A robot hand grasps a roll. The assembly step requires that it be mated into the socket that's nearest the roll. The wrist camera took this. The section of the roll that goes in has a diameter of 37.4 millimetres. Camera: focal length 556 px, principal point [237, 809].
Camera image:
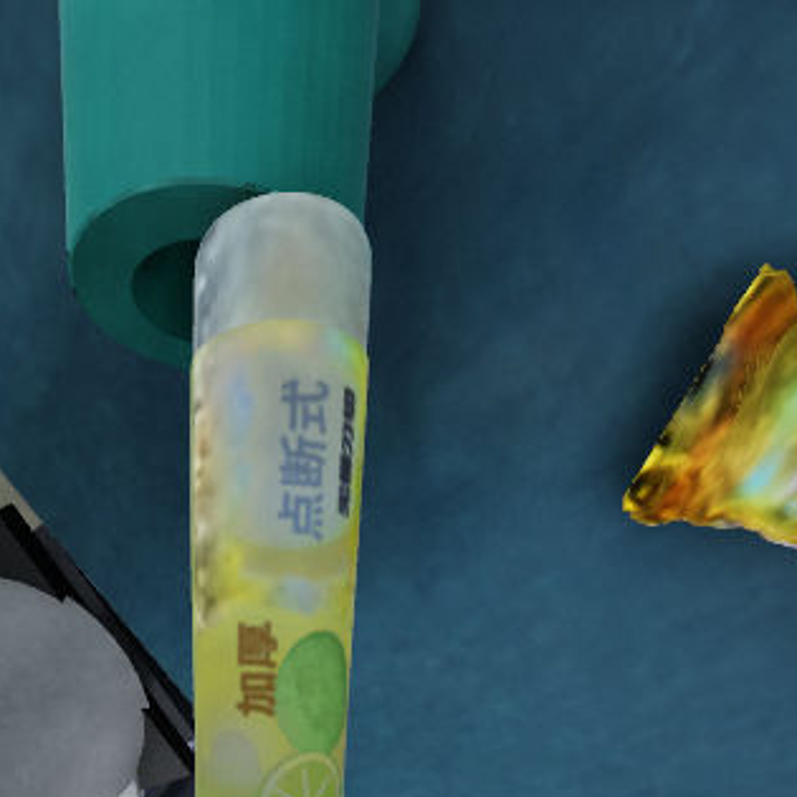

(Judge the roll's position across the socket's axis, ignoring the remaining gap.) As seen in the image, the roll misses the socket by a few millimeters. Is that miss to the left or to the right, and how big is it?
To the right, 14.3 mm

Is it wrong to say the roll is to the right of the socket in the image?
No

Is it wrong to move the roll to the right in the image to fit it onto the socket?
Yes

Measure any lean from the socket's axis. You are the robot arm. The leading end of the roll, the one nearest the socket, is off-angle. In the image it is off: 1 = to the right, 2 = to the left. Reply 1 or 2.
2

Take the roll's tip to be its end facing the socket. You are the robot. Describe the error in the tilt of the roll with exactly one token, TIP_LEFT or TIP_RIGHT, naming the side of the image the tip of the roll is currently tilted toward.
TIP_LEFT

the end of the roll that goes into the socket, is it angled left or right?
left

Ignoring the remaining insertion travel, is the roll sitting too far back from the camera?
No.

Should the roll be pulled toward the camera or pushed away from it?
pushed
